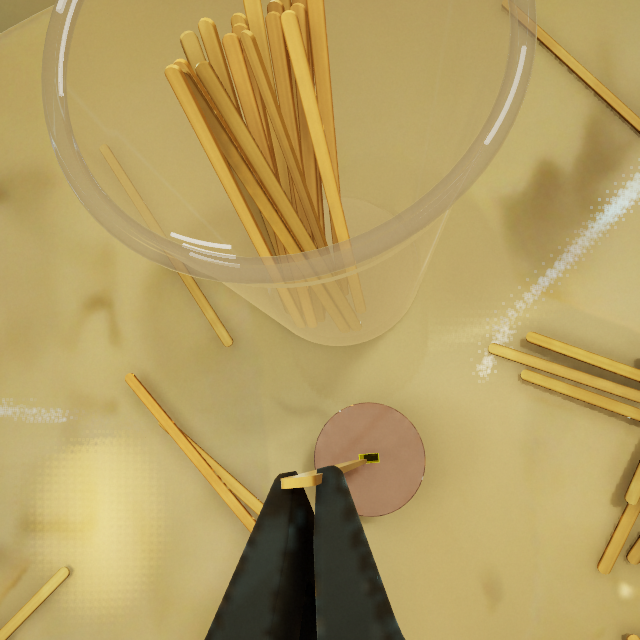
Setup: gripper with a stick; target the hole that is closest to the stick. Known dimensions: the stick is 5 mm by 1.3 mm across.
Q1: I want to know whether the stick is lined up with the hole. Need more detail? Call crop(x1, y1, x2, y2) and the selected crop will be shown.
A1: crop(320, 410, 420, 510)
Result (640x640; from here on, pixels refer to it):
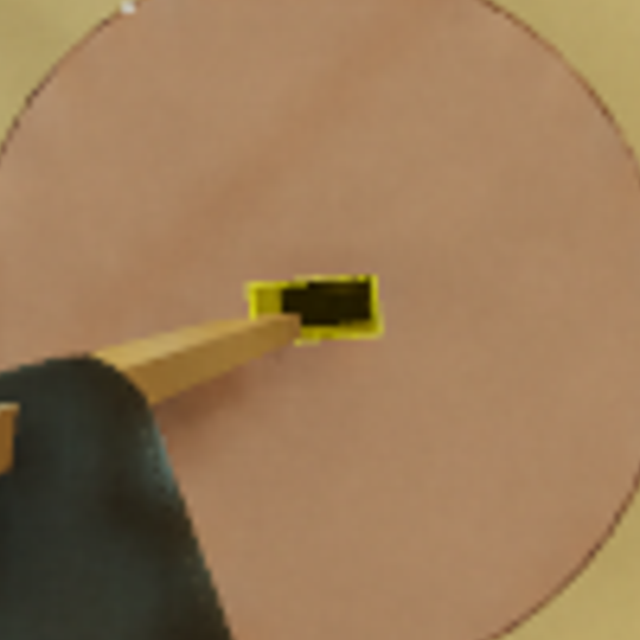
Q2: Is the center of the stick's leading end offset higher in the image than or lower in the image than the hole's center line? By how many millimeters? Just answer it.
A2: Lower, 1 mm
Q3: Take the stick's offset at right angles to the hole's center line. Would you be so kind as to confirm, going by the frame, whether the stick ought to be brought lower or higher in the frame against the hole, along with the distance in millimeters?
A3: Higher, 1 mm
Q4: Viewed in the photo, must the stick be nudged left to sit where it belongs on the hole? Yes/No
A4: No
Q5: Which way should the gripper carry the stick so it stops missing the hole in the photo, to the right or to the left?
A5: It should carry it to the right.
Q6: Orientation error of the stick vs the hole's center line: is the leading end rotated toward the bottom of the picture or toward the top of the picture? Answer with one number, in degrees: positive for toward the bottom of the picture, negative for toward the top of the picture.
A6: 0
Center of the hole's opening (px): (314, 309)
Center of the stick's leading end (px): (258, 328)
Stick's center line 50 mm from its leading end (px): (184, 352)
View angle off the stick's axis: 4 degrees
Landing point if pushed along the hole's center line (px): (260, 327)
